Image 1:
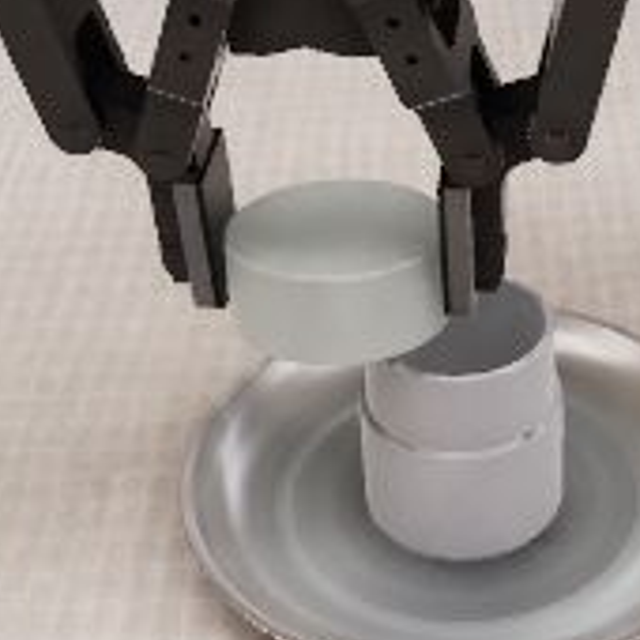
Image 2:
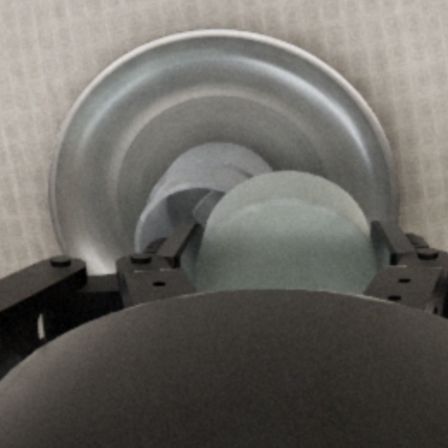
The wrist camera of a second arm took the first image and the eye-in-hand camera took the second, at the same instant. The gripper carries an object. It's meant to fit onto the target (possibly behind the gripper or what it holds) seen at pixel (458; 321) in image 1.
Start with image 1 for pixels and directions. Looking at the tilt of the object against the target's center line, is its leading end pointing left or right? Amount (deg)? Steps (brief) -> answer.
Leading end at x=342, y=308
20 mm back along its center line: x=337, y=232
If it were straight, that would be at x=336, y=237
The difference has a component of 1.0 px right
At about 4.39 px/mm, that's 1.0 / 4.39 = 0.2 mm
Its tail end leans asin(0.2 / 20) = 1° that way, so its leading end points left
=> 1° left

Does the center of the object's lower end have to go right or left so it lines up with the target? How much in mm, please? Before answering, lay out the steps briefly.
Leading end at x=342, y=308, target at x=458, y=321
Gap along the axis ≈ 4.0 mm
Pushed straight on, it lands at x=343, y=322
Its miss has a component of 114.8 px left
Scale that way ≈ 4.26 px/mm
Offset = 114.8 / 4.26 = 26.9 mm
=> 26.9 mm right

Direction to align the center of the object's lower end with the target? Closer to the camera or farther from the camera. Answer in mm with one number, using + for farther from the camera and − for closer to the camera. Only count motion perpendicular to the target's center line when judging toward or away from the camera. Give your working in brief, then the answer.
Image 1: leading end at x=342, y=308, target at x=458, y=321
Image 2: leading end at x=286, y=246, target at x=202, y=248
Let g be the gap along the axis, d the offset away from image 1's camera, and s the offset to the right in image 1
s ≈ -26.9 mm
In image 1 it looks 3.8 mm out along the axis: 0.81 g + 0.59 d + 0.03 s = 3.8
In image 2 it looks 24.1 mm across the axis (right is positive): 0.52 d - 0.85 s = 24.1
Solving: g = 4.0 mm, d = 2.4 mm
=> -2.4

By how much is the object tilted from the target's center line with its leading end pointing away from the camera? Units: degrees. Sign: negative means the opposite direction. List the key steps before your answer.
Leading end at x=342, y=308
20 mm back along its center line: x=337, y=232
If it were straight, that would be at x=336, y=237
The difference has a component of 5.2 px farther from the camera
At about 2.37 px/mm, that's 5.2 / 2.37 = 2.2 mm
Its tail end leans asin(2.2 / 20) = 6° that way, so its leading end points closer to the camera
=> -6

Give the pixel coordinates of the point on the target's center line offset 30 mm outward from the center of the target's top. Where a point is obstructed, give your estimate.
x=454, y=212

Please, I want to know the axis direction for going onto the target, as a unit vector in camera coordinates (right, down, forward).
[0.03, 0.87, 0.50]

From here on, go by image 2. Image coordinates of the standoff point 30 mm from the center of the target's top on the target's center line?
x=187, y=287

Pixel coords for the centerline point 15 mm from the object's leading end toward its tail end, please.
x=286, y=270

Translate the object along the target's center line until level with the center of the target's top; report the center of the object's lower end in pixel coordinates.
x=287, y=242

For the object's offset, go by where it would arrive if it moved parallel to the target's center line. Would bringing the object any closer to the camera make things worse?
Yes

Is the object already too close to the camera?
Yes
